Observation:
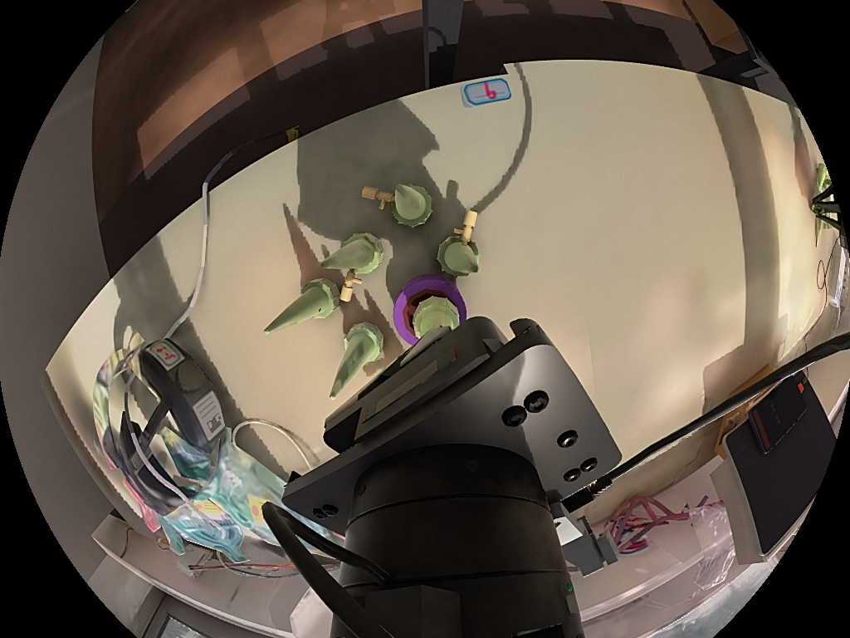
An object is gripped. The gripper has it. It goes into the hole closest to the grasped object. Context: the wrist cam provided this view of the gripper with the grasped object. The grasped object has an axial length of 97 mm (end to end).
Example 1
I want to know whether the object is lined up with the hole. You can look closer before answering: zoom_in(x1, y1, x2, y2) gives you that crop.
zoom_in(370, 280, 470, 380)
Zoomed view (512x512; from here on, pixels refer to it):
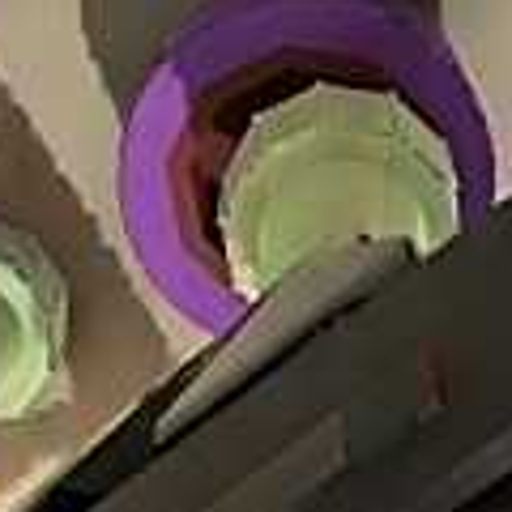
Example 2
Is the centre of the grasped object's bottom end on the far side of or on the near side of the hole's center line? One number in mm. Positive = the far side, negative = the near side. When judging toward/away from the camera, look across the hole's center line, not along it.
-0.1
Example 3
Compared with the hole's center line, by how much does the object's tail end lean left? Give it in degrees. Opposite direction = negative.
0
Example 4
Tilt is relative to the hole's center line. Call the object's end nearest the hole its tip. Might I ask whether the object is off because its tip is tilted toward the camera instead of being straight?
Yes
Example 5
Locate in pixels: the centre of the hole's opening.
[306, 184]
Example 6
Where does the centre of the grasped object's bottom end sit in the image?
[339, 191]
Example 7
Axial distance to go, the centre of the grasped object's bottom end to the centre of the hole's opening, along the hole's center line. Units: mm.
4.6 mm
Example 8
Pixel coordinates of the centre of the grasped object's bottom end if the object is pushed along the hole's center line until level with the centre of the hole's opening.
[338, 182]
